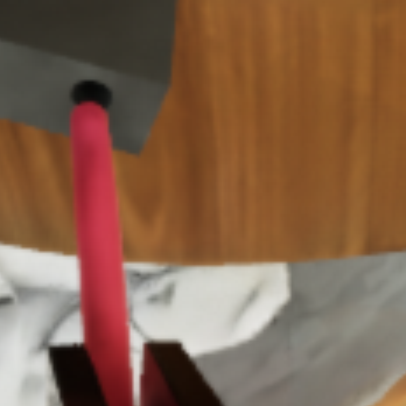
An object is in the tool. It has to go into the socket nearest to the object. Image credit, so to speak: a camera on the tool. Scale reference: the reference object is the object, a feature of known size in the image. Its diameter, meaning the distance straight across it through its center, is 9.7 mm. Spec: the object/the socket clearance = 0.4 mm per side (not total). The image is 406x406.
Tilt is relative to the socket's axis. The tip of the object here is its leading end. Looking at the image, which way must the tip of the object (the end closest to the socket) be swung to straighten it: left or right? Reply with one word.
right
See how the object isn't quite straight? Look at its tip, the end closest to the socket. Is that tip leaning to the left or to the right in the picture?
Left
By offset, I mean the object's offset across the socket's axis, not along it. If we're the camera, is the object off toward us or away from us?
toward us
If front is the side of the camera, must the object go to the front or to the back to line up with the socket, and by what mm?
To the back, 3.2 mm.
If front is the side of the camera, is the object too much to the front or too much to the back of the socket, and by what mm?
Too much to the front, 3.2 mm.
